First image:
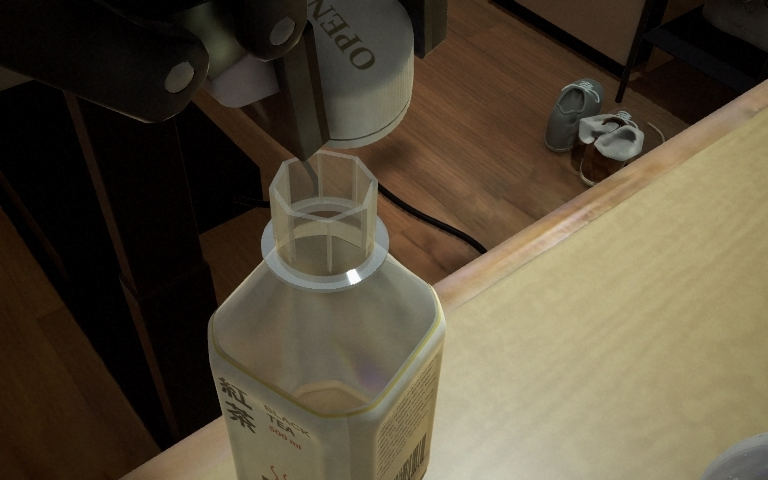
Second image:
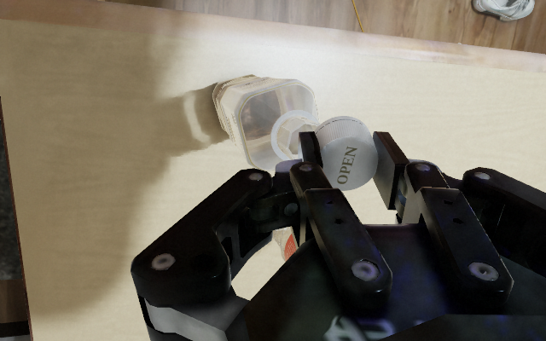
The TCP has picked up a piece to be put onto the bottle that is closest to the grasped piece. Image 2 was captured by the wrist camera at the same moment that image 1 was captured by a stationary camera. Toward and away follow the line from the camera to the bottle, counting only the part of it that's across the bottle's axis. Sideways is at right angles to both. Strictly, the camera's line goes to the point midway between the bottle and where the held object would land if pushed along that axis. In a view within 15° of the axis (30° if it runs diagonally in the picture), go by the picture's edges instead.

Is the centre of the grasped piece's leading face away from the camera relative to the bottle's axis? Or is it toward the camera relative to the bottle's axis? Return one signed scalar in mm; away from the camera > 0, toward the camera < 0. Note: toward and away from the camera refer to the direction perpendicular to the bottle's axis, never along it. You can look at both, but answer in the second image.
6.5

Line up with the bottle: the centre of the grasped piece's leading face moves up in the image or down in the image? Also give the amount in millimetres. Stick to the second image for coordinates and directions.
7.8 mm down

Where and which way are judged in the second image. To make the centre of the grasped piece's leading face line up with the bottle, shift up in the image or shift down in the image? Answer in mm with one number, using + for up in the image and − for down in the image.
-7.8

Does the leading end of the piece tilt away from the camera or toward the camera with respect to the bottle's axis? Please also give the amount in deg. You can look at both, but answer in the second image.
7° away

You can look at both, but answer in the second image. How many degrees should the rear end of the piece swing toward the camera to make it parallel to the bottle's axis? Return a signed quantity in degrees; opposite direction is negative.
-7

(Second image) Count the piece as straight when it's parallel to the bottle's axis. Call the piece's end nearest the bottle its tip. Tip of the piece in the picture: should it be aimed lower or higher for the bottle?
lower
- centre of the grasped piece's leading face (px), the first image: (343, 88)
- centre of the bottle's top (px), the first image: (324, 184)
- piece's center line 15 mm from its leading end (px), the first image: (341, 49)
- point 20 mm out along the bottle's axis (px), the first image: (322, 116)
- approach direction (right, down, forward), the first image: [-0.04, 0.69, 0.73]
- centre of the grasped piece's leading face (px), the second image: (340, 144)
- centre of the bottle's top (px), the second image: (308, 143)
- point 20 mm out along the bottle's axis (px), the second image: (322, 151)
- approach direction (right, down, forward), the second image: [-0.26, -0.28, 0.92]
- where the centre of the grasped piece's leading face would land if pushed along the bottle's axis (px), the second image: (323, 136)
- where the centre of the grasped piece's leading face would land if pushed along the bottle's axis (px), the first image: (343, 159)

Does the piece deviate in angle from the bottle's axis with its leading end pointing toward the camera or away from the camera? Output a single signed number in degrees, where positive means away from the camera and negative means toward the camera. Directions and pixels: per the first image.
22
